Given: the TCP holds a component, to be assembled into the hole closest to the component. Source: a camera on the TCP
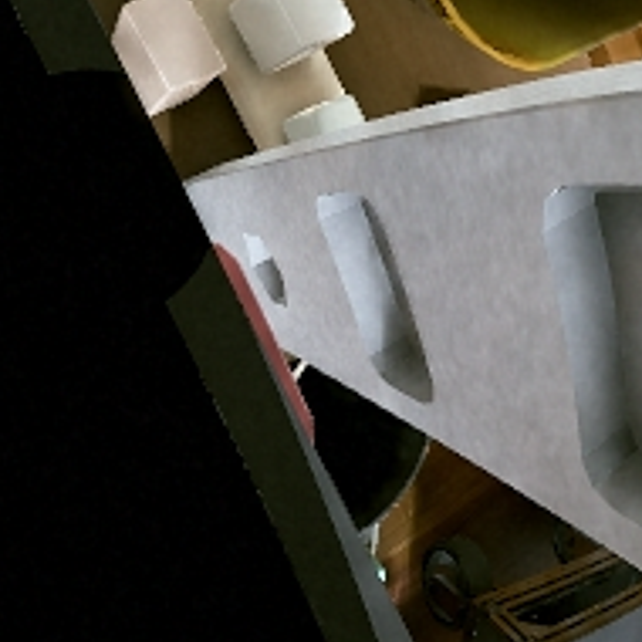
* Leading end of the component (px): [266, 337]
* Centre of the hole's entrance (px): [375, 298]
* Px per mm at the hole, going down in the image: 4.6
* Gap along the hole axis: 28.6 mm
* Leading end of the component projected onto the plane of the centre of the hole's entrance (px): [387, 275]
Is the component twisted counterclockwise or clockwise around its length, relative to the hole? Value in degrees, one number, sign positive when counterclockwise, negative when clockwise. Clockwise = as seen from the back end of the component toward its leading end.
5
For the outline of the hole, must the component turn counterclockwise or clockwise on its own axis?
Clockwise
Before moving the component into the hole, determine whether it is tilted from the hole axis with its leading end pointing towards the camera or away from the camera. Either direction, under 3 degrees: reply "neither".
neither
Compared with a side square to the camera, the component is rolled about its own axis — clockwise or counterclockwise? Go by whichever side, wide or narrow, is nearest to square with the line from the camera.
Clockwise
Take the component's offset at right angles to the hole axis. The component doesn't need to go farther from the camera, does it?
Yes, it does.
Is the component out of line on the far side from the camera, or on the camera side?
On the camera side, 10.6 mm.
